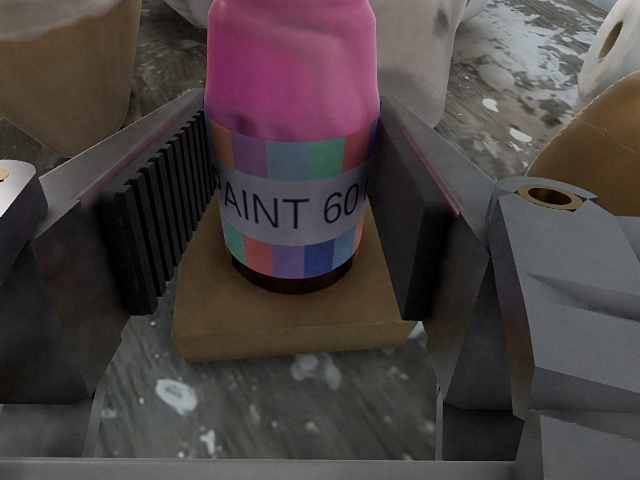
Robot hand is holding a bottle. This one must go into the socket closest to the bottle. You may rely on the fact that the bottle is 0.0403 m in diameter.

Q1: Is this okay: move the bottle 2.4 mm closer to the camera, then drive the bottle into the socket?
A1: Not yet. That move goes the wrong way. Swing the bottle's tail end 12.2° closer to the camera, pivoting on its leading end. Shift the bottle 2.4 mm farther from the camera. Then guide it straight in.
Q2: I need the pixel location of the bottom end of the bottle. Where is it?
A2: (293, 231)
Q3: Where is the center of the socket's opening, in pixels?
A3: (293, 234)
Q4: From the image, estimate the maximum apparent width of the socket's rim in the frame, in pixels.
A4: 134
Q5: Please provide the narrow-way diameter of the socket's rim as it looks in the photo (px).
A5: 110
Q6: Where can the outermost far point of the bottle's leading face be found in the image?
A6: (294, 192)
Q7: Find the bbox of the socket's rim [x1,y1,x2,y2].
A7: [225, 184, 359, 294]
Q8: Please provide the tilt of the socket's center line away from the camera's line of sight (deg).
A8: 35.1
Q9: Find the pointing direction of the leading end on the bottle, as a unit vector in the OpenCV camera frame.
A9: [-0.04, 0.73, 0.69]
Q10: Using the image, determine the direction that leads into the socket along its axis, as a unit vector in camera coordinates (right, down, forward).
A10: [-0.07, 0.56, 0.82]
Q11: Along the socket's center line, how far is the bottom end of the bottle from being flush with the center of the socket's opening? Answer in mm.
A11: 4.9 mm
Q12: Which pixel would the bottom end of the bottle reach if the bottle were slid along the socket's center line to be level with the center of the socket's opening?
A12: (293, 240)
